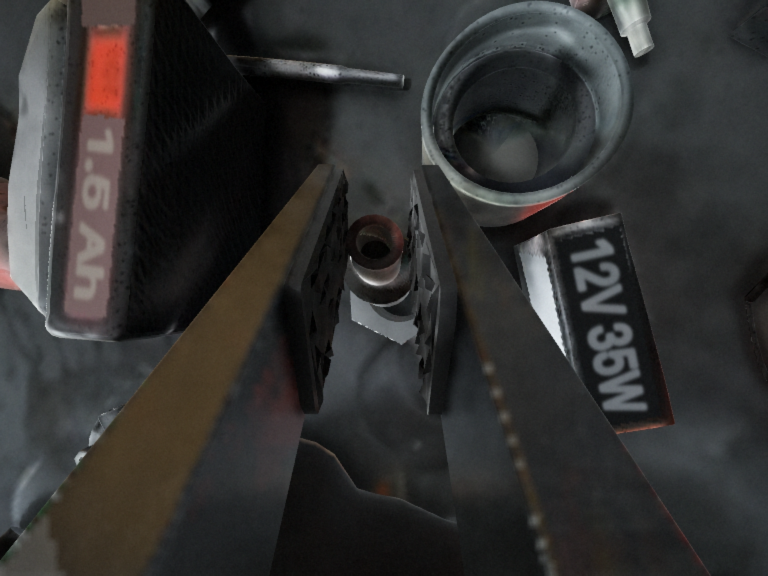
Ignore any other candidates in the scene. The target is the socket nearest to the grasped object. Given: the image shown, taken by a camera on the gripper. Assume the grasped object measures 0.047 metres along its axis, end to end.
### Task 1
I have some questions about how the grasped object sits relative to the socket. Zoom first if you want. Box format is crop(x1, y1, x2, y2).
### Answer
crop(290, 190, 460, 360)
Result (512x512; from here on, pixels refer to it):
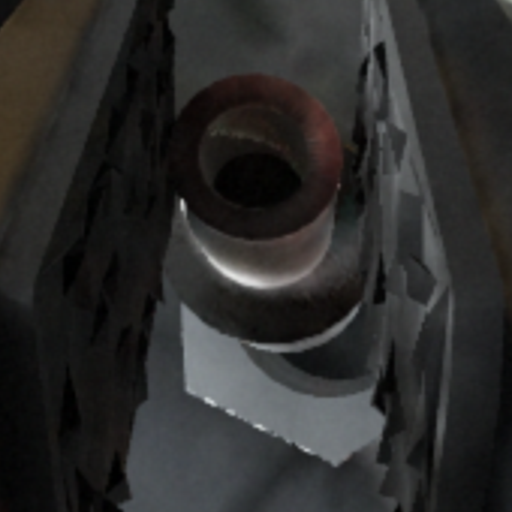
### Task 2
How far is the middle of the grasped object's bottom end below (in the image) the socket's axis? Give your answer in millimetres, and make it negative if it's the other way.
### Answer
-4
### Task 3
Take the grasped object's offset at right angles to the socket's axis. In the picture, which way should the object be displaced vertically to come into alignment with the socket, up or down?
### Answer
Down
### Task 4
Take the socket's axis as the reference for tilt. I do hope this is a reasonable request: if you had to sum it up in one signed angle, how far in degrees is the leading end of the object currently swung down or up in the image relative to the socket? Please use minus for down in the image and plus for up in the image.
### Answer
-8°
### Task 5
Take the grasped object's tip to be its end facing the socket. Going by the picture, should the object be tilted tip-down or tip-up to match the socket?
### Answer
tip-up
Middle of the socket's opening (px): (324, 297)
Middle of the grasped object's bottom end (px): (283, 266)
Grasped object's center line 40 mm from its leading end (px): (260, 182)
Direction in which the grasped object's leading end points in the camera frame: [0.05, 0.14, 0.99]
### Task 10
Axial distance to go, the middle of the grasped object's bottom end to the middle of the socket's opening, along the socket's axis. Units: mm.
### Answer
Unclear from nearly end-on: probably 0 to 11 mm. A look from the side would help.
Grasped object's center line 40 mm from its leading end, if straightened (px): (235, 253)
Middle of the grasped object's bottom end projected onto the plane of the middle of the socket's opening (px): (290, 268)
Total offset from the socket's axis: 5 mm
